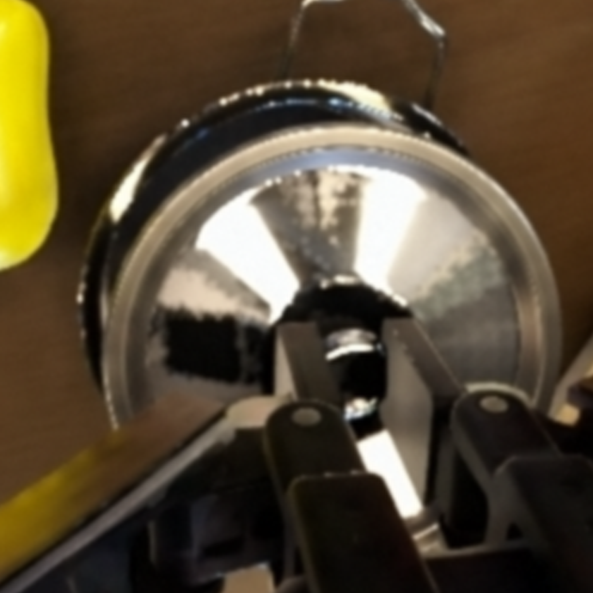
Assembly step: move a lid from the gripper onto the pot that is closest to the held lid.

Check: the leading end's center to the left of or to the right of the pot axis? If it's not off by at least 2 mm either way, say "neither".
right
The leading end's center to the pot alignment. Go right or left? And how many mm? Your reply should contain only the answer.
3 mm left
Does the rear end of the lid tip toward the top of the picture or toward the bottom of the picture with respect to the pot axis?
up
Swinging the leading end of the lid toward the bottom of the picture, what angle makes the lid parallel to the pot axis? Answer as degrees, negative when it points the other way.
-11.0
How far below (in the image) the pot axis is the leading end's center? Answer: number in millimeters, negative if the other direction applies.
6
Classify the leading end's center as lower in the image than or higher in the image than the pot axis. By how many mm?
6 mm lower
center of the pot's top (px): (306, 306)
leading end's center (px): (340, 360)
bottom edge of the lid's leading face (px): (332, 542)
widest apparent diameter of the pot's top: 445 px
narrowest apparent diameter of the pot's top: 398 px
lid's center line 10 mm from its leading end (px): (348, 372)
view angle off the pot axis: 26.9°
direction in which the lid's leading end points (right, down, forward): [-0.02, -0.07, 1.00]
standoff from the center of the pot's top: 15 mm
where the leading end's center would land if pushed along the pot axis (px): (320, 331)
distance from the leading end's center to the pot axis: 7 mm
